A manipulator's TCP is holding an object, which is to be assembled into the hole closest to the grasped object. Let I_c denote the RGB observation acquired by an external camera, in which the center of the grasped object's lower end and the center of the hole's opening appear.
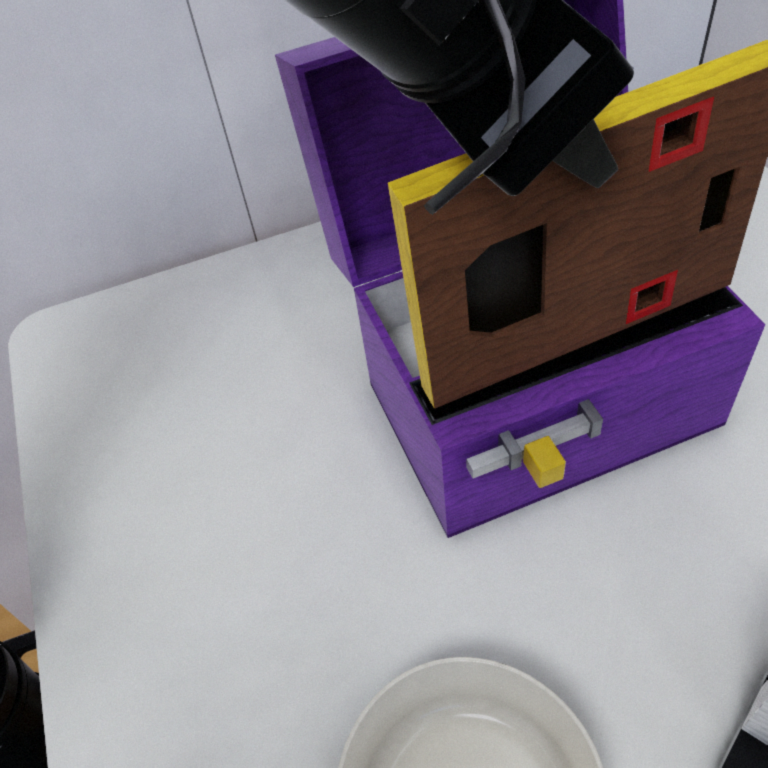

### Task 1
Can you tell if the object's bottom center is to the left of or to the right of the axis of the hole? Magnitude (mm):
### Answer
left, 0.1 mm

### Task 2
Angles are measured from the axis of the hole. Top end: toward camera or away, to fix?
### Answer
away

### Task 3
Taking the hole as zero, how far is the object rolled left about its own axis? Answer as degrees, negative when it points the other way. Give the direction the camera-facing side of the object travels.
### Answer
-1

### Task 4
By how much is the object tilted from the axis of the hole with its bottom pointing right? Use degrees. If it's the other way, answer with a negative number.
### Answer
2

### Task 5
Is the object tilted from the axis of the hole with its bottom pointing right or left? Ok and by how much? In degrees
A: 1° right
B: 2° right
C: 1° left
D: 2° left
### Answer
B

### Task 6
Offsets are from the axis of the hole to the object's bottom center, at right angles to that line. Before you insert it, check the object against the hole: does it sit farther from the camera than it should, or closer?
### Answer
Closer

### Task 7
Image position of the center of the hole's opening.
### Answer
(577, 343)

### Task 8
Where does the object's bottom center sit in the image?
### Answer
(578, 334)

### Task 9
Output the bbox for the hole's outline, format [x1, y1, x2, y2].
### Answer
[411, 272, 738, 420]

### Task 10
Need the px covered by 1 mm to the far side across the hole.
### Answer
1.4

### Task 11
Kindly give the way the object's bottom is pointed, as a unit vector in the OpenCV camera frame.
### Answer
[0.14, 0.60, 0.79]

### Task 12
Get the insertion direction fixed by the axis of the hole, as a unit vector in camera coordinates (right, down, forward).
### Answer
[0.10, 0.62, 0.78]

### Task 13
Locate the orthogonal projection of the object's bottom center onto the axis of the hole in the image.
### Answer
(579, 327)

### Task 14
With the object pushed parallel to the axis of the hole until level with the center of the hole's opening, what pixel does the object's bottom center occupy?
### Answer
(576, 350)

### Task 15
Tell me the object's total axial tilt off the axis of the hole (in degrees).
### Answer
3°
